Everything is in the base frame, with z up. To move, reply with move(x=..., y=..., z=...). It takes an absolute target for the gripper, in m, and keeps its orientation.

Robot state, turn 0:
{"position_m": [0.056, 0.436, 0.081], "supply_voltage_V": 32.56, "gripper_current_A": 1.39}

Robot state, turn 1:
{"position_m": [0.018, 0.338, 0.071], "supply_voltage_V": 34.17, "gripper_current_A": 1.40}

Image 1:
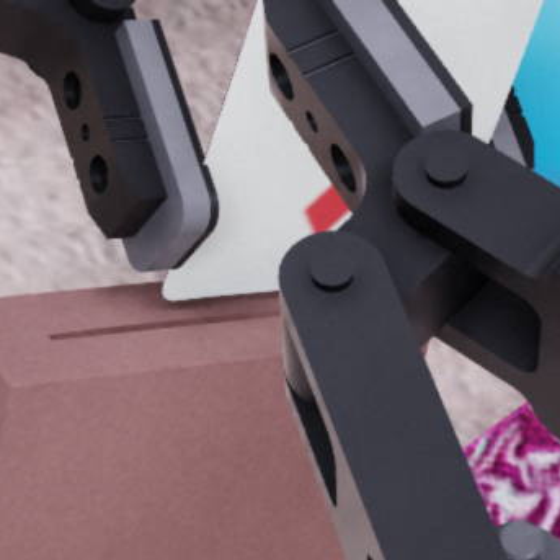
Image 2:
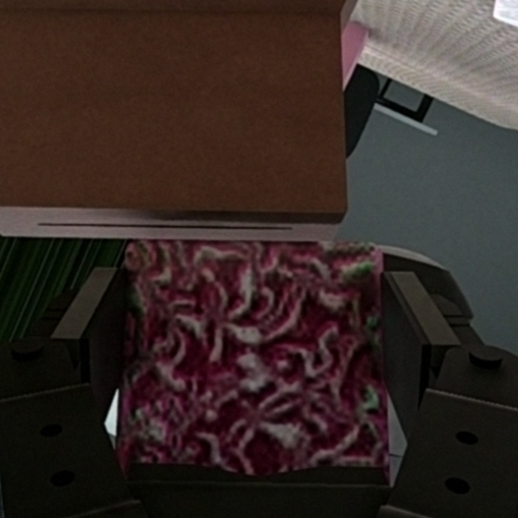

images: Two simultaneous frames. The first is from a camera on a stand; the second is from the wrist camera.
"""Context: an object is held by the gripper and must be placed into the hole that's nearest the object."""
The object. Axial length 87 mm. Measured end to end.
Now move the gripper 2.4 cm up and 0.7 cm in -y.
move(x=0.018, y=0.331, z=0.095)
